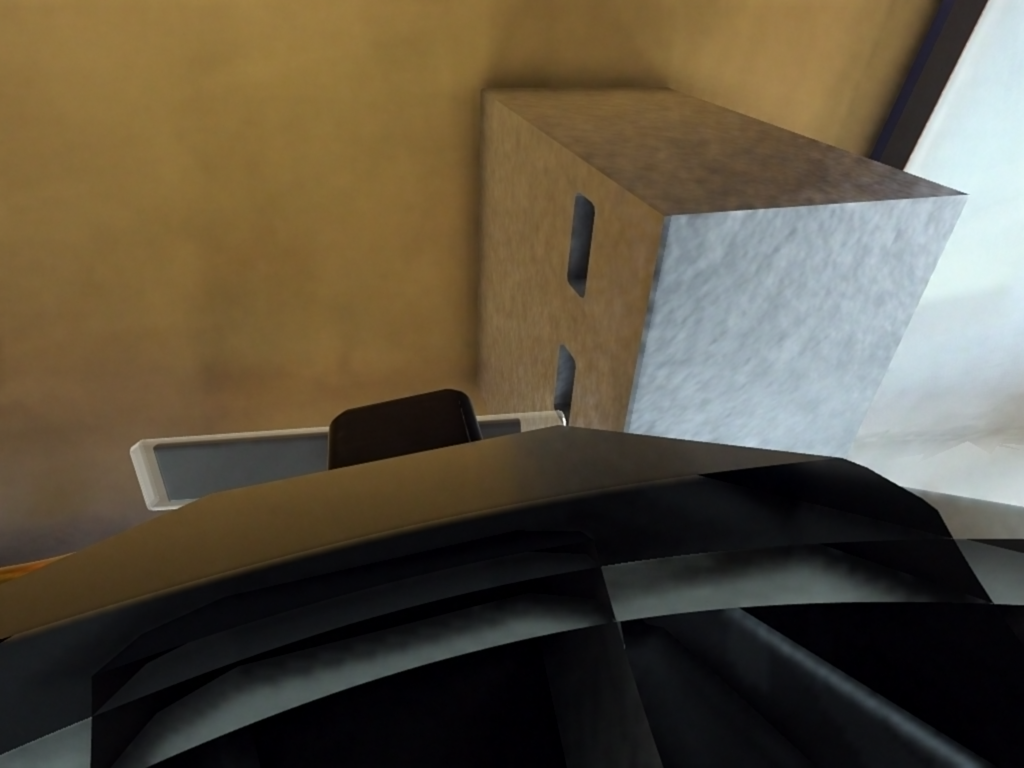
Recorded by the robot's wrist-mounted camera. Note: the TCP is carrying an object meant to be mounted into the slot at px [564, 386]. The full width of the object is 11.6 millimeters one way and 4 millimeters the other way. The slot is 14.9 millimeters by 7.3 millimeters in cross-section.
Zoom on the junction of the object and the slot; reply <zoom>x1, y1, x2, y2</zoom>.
<zoom>370, 260, 710, 600</zoom>
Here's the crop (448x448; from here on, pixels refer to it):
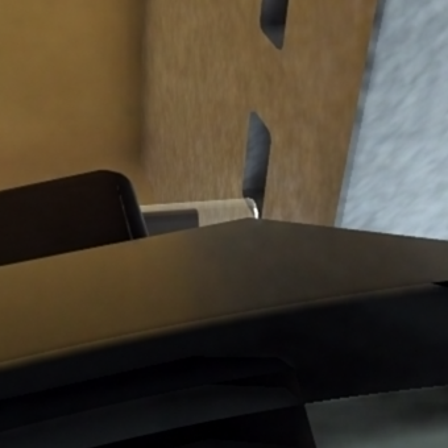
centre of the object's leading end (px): (257, 245)
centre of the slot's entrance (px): (255, 166)
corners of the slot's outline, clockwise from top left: (250, 105), (272, 134), (260, 227), (241, 195)
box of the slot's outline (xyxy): [241, 105, 272, 227]
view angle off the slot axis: 69 degrees
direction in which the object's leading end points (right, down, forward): [1.00, -0.07, -0.01]
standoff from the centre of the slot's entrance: 0.40 cm
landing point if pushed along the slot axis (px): (287, 239)

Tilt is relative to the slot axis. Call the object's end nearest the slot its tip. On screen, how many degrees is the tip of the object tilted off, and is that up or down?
5°, down

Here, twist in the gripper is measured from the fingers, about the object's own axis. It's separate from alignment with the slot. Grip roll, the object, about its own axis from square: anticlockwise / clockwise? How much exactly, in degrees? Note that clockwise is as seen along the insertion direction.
14 degrees anticlockwise

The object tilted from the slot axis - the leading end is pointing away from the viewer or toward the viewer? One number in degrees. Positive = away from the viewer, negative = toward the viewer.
-16

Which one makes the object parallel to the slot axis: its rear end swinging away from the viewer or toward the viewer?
toward

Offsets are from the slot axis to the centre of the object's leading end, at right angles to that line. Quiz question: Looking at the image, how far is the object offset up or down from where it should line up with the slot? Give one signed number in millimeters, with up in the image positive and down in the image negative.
-9.9 mm

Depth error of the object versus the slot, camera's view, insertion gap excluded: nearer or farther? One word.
nearer

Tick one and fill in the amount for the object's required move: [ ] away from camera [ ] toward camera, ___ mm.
Away from camera, 6.8 mm

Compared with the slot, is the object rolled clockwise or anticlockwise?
anticlockwise

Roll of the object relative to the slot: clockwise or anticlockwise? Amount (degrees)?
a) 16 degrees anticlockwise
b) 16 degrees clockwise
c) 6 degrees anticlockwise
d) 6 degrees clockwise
a
